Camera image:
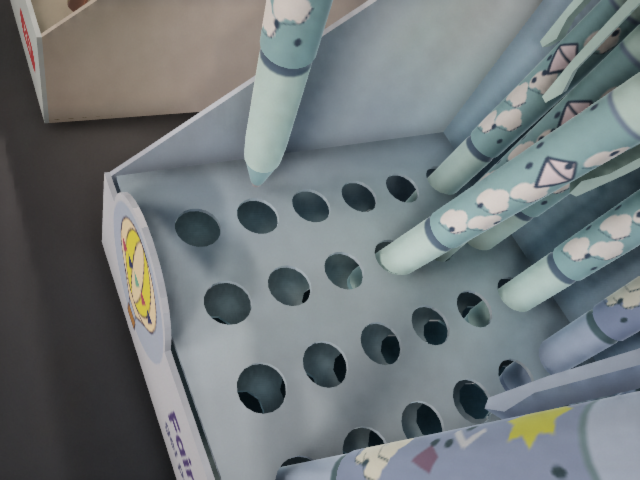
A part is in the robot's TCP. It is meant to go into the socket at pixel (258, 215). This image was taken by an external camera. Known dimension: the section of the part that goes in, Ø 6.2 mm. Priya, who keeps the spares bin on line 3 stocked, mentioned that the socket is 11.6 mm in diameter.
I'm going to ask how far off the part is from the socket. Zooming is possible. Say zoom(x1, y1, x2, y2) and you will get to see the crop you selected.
zoom(160, 70, 350, 260)
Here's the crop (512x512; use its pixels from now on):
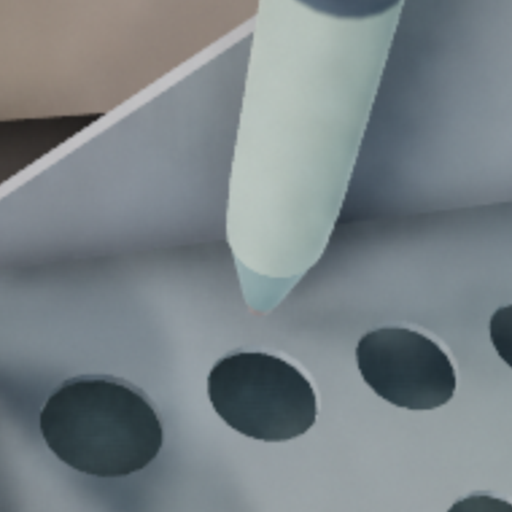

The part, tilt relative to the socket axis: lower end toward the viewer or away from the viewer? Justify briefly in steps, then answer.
If it were straight, the part would be seen about 42° from end-on
It's seen about 31° from end-on
Its back end leans 42 - 31 = 11° toward the viewer, so its lower end points away from the viewer
So: away

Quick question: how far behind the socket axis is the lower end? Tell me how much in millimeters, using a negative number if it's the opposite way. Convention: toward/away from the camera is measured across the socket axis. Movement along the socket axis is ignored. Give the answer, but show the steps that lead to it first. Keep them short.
Lower end at (259, 307), socket at (264, 393)
Gap along the axis ≈ 3.5 mm
Pushed straight in, it lands at (251, 327)
Its miss has a component of 56.0 px away from the viewer
Scale that way ≈ 7.49 px/mm
Offset = 56.0 / 7.49 = 7.5 mm
So: 7.5

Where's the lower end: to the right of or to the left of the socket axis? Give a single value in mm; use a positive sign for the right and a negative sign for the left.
-3.7

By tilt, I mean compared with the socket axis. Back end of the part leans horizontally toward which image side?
Left

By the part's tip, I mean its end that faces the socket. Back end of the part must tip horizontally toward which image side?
Right

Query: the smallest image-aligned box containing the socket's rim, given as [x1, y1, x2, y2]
[208, 347, 320, 441]

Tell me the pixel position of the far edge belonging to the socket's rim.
(280, 352)

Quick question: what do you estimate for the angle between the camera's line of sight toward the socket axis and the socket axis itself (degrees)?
38°

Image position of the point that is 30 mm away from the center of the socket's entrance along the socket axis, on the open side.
(348, 191)

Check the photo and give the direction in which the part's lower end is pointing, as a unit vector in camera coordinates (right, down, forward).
[-0.22, 0.41, 0.89]

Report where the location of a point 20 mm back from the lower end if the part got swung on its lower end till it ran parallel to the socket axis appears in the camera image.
(310, 171)
